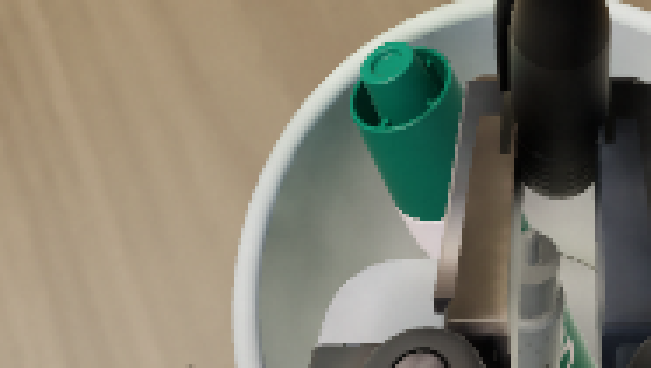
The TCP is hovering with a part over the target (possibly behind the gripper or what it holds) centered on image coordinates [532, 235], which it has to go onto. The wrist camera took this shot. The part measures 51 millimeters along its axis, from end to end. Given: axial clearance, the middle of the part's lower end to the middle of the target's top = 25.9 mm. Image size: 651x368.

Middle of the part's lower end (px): (558, 153)
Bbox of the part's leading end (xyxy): [513, 109, 604, 199]
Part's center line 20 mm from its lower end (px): (559, 91)
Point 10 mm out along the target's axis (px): (532, 214)
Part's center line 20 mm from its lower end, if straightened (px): (561, 92)
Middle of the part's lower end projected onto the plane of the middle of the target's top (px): (555, 214)

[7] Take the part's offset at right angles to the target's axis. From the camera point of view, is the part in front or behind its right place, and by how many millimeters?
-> Behind, 3 mm

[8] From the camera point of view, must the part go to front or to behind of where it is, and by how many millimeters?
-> To front, 3 mm

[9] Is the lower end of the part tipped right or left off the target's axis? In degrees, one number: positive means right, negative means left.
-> 1

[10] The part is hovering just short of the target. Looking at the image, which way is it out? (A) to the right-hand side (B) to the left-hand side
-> A

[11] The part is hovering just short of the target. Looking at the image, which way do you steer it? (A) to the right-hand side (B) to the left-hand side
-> B
